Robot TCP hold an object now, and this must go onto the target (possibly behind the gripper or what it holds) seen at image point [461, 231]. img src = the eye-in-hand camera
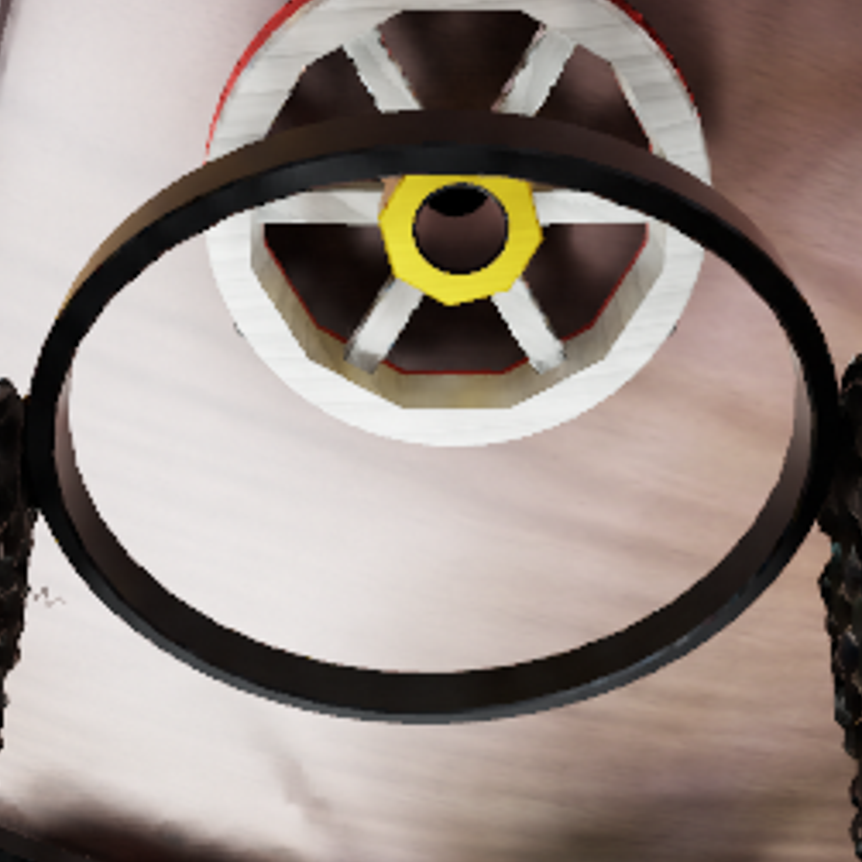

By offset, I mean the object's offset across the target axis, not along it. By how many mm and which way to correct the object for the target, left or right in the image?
4 mm right
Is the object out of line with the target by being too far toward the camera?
No
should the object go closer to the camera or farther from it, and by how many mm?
closer to the camera, 10 mm
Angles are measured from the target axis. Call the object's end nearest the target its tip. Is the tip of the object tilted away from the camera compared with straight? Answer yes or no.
no
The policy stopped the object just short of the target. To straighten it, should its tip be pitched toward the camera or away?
Its tip should be pitched away from the camera.
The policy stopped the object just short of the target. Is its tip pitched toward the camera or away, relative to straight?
Its tip is pitched toward the camera.
